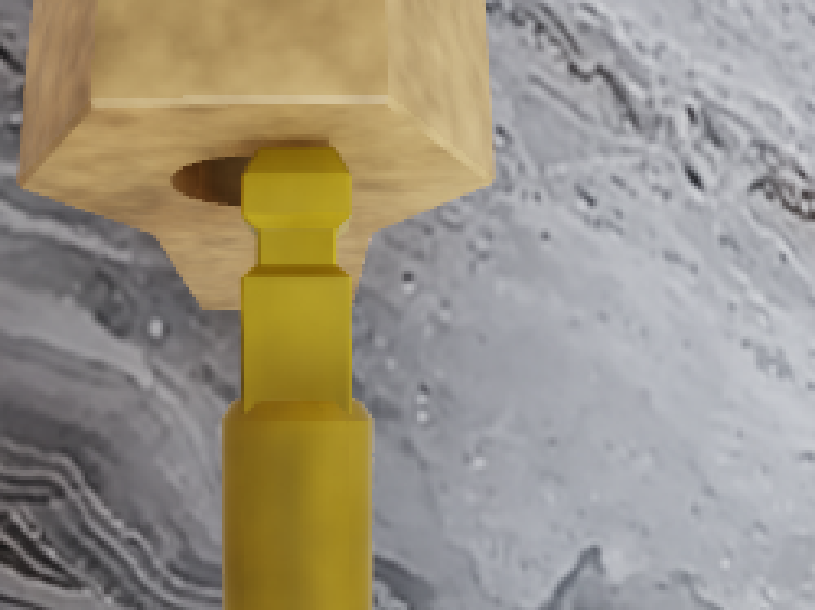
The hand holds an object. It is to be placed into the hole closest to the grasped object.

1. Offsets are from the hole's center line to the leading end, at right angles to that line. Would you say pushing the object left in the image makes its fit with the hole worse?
No
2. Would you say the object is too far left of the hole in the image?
No
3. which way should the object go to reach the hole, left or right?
left
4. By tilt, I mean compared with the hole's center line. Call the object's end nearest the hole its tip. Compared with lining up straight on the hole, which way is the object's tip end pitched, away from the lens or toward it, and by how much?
Toward the lens, 7°
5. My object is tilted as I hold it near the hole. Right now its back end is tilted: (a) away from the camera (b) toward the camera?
a
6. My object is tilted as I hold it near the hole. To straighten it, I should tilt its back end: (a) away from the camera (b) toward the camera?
b
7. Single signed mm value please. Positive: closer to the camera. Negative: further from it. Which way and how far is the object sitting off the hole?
10.3
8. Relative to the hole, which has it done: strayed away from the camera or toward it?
toward
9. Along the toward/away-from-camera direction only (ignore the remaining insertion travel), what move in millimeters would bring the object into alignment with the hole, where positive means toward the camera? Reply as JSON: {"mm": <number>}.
{"mm": -10.3}
